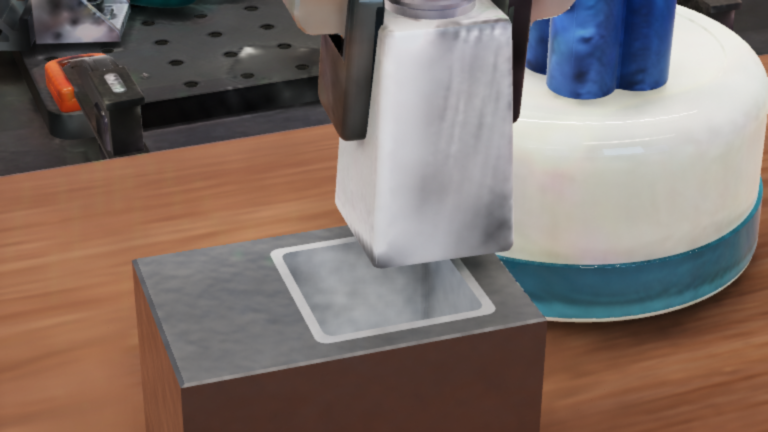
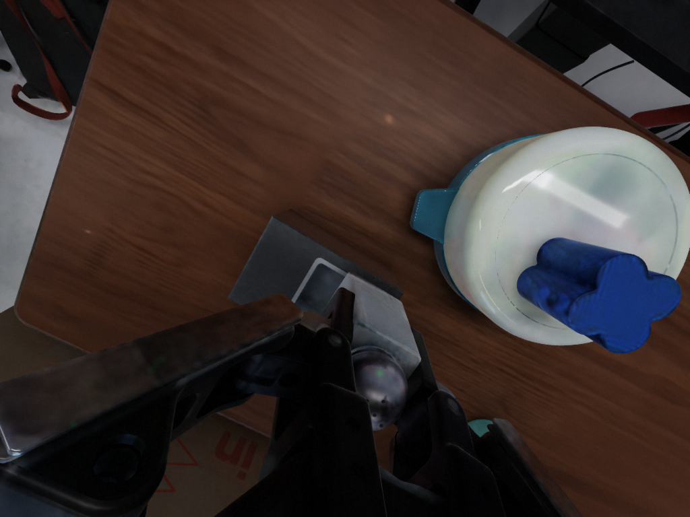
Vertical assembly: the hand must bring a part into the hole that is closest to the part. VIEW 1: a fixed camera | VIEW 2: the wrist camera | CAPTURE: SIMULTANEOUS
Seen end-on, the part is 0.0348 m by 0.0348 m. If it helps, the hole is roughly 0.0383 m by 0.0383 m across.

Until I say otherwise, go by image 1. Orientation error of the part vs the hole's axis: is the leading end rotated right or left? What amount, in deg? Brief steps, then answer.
Leading end at (422, 228)
50 mm back along its center line: (428, 32)
If it were straight, that would be at (426, 34)
The difference has a component of 1.8 px right
At about 4.45 px/mm, that's 1.8 / 4.45 = 0.4 mm
Its rear end leans asin(0.4 / 50) = 0° that way
Answer: 0°
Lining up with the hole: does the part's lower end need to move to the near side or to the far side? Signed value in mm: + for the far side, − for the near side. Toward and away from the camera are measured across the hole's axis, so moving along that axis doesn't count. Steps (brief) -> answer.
Image 1: leading end at (422, 228), hole at (379, 280)
Image 2: leading end at (359, 311), hole at (331, 306)
Let g be the gap along the axis, d the offset away from image 1's camera, and s the offset to the right in image 1
s ≈ 9.9 mm
In image 1 it looks 12.6 mm out along the axis: 0.85 g + 0.53 d - 0.01 s = 12.6
In image 2 it looks 0.5 mm out along the axis: 0.38 g - 0.69 d + 0.62 s = 0.5
Solving: g = 7.3 mm, d = 12.2 mm
Answer: -12.2
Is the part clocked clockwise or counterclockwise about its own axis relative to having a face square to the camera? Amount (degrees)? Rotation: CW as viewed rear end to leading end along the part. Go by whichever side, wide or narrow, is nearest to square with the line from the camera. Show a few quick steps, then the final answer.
Across its leading end, its midline runs from (352, 237) to (489, 219)
Square to the camera, that would run from (350, 225) to (494, 230)
So it's rolled about 19° counterclockwise
Answer: counterclockwise, 19°
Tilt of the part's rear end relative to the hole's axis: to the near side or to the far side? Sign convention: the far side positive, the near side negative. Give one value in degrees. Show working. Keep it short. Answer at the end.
Leading end at (422, 228)
50 mm back along its center line: (428, 32)
If it were straight, that would be at (426, 34)
The difference has a component of 2.3 px to the far side
At about 1.72 px/mm, that's 2.3 / 1.72 = 1.3 mm
Its rear end leans asin(1.3 / 50) = 1° that way, so its leading end points to the near side
Answer: +1
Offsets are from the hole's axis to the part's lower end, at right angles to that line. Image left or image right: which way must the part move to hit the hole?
Image left
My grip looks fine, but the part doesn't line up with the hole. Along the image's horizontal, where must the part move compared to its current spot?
To the left of it.
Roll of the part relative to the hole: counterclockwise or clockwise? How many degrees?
clockwise, 1°
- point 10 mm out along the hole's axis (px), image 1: (380, 243)
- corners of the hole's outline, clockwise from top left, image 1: (279, 253), (428, 229), (485, 308), (325, 337)
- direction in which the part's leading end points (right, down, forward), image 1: [-0.02, 0.88, 0.47]
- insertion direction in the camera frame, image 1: [-0.01, 0.87, 0.49]
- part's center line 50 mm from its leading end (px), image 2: (366, 361)
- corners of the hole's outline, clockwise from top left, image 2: (319, 261), (377, 295), (343, 347), (286, 316)
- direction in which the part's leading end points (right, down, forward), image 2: [-0.01, -0.22, 0.98]
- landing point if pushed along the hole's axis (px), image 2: (358, 306)
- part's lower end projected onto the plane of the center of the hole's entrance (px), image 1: (421, 254)
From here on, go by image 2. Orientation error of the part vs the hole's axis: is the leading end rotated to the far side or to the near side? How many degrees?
far side, 1°
